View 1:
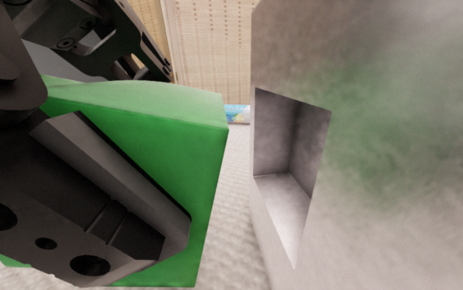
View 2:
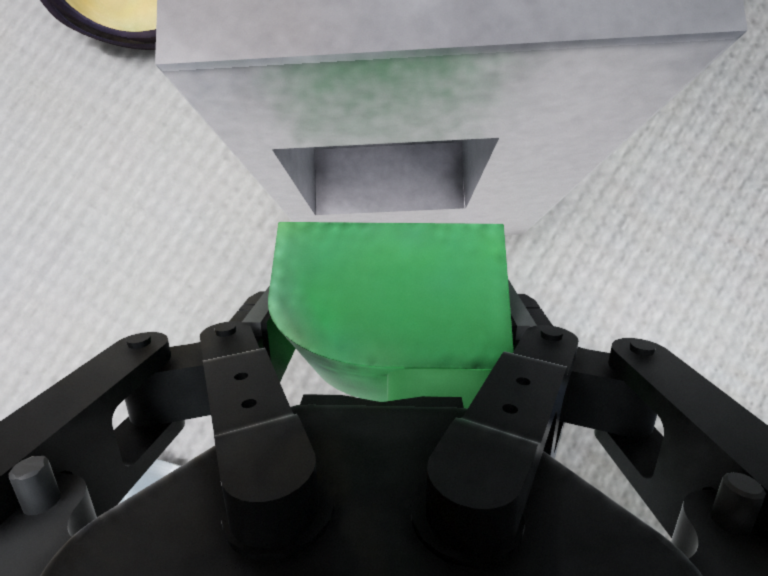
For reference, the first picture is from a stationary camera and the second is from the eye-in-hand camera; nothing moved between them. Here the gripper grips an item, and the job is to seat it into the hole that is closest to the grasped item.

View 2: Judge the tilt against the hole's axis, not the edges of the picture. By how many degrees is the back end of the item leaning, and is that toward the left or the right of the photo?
3°, toward the left.
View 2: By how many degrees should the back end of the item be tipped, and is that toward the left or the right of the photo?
3°, toward the right.
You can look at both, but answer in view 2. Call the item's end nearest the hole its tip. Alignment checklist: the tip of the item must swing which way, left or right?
left
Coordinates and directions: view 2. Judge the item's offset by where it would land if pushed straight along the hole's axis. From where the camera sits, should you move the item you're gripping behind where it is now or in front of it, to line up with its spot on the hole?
In front
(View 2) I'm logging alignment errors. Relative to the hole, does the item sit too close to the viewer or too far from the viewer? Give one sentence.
It sits too far from the viewer.
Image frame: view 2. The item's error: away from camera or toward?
Away from the camera.
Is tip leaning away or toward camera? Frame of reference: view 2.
away
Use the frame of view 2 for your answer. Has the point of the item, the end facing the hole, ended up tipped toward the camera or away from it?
Away from it
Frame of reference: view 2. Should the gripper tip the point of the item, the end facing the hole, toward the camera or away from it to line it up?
Toward the camera
